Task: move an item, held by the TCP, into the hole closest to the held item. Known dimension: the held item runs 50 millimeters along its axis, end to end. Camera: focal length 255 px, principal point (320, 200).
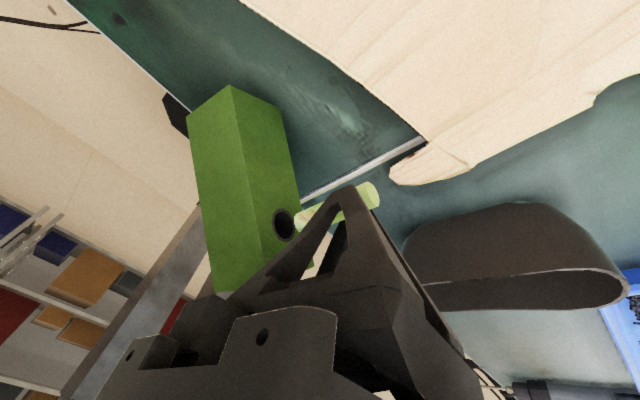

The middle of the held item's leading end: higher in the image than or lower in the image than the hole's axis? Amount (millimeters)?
lower, 2.3 mm

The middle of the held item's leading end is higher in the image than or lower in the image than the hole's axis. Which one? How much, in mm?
lower, 2.3 mm
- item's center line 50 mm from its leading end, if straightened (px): (377, 203)

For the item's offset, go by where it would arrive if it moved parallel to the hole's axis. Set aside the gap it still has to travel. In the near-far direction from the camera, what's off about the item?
It's too far from the camera.

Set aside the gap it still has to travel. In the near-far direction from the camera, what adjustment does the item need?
Move it nearer the camera.
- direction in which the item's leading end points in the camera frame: [-0.80, 0.37, 0.48]
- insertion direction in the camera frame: [-0.82, 0.26, 0.50]
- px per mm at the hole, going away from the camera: 1.1

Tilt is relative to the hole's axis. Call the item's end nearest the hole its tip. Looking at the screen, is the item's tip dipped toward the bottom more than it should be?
Yes

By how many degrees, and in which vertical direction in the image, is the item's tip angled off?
6° down
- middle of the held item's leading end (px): (300, 224)
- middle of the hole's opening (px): (284, 225)
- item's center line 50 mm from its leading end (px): (374, 193)
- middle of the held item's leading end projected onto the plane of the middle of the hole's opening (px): (291, 227)
